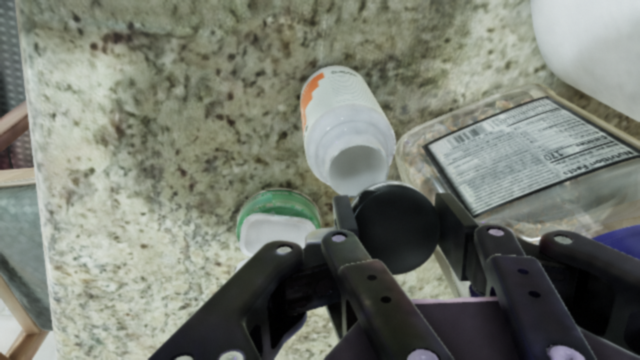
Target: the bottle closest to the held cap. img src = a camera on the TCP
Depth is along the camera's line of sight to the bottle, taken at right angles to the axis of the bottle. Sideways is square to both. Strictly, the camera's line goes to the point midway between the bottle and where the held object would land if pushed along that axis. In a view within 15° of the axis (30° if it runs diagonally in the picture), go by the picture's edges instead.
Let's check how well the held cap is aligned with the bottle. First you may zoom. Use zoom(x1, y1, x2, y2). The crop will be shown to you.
zoom(250, 100, 450, 300)
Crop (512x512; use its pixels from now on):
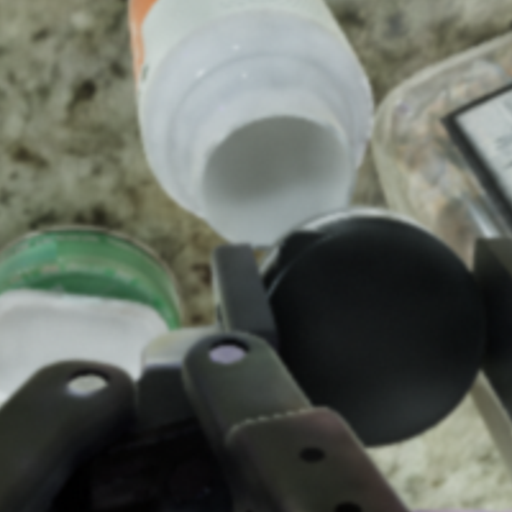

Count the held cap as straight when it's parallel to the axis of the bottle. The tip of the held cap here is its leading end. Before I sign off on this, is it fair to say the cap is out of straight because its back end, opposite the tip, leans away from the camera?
No

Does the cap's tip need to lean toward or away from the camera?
It needs to lean toward the camera.

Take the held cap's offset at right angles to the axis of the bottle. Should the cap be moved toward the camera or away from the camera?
toward the camera

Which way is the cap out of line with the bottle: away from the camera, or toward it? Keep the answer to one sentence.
It is out of line away from the camera.

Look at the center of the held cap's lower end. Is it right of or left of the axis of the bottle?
right

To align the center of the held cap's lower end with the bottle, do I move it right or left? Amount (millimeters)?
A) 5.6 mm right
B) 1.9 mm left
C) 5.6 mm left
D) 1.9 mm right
C

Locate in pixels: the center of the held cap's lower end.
(355, 314)

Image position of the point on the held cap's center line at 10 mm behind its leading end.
(364, 330)

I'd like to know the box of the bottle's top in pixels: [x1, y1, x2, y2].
[195, 109, 357, 250]

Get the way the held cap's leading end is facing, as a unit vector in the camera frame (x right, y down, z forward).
[0.02, -0.16, 0.99]

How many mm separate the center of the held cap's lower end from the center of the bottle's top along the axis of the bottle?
24.1 mm

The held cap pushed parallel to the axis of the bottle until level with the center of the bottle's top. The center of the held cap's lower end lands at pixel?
(326, 239)
